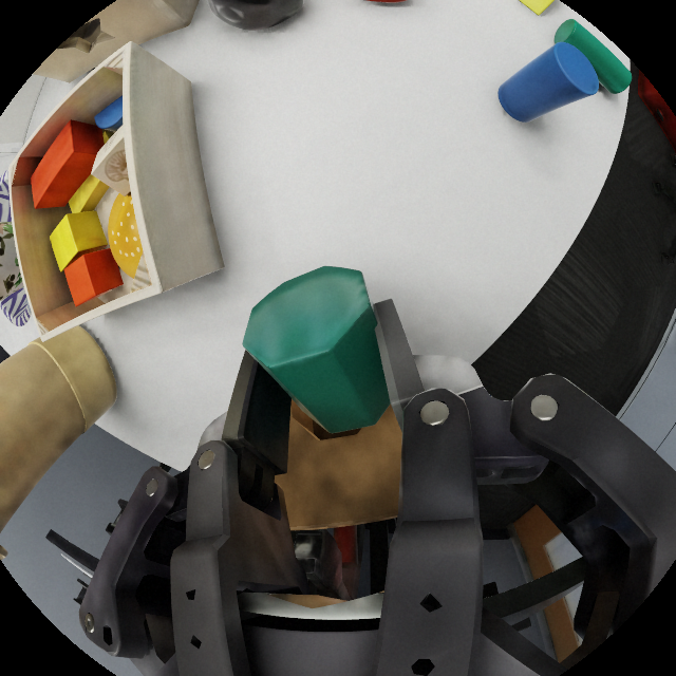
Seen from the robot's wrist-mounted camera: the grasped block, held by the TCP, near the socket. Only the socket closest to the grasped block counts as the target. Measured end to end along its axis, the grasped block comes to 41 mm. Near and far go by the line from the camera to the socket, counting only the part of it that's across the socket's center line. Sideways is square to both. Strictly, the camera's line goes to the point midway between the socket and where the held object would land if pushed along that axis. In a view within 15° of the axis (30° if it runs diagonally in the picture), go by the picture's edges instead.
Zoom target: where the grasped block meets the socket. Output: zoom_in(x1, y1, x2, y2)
zoom_in(240, 270, 490, 520)
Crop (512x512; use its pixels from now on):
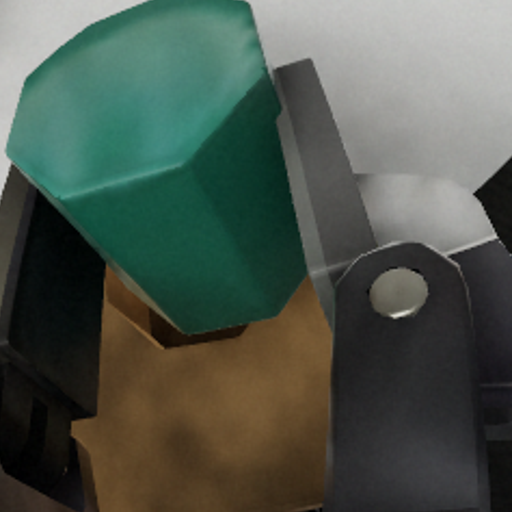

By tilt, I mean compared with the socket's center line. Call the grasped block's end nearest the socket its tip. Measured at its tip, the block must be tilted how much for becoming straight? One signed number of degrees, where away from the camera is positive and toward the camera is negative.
+7°

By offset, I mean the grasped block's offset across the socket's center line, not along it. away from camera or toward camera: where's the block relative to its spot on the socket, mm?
toward camera, 9 mm

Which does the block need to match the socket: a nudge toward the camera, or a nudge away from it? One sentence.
It needs a nudge away from the camera.

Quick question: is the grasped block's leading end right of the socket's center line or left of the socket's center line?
Right
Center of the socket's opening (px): (185, 255)
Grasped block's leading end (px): (218, 238)
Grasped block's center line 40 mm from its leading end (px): (121, 79)
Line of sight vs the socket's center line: 32 degrees
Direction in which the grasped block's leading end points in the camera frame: [0.35, 0.66, 0.66]

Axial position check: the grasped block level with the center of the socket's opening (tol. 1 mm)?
No
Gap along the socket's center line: 12 mm
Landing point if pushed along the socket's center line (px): (235, 264)
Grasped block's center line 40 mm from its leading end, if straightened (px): (130, 100)
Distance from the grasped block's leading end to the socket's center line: 11 mm
